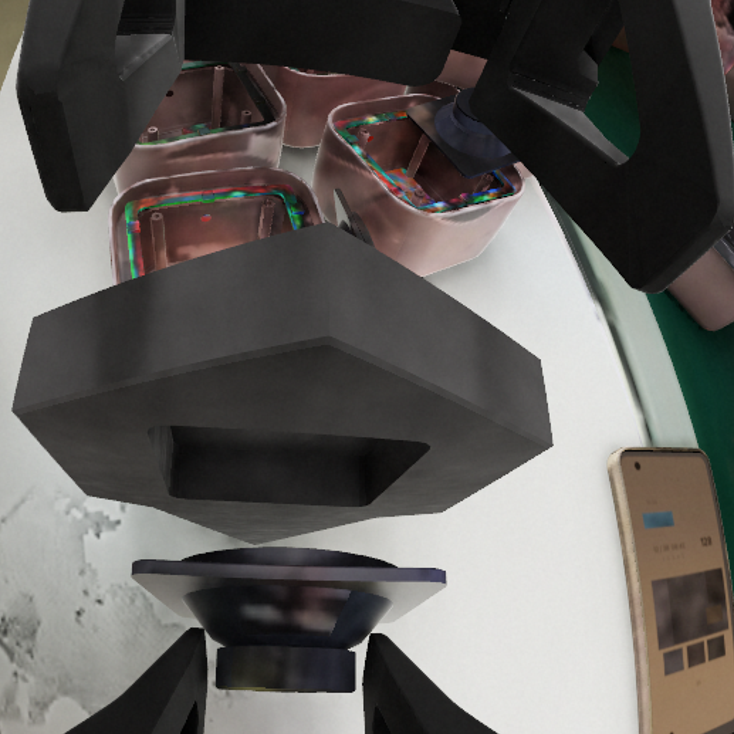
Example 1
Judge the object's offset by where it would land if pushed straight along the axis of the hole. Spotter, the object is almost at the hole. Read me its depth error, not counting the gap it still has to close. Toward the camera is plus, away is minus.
+5.3 mm
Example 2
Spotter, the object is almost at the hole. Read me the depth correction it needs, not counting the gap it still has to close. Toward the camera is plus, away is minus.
-5.3 mm
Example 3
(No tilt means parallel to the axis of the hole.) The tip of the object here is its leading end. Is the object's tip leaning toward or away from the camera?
It's leaning away from the camera.
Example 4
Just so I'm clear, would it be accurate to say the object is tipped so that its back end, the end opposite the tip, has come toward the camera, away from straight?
Yes
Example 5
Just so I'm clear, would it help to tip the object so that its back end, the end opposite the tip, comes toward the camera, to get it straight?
No
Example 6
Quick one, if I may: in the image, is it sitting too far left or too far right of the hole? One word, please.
right
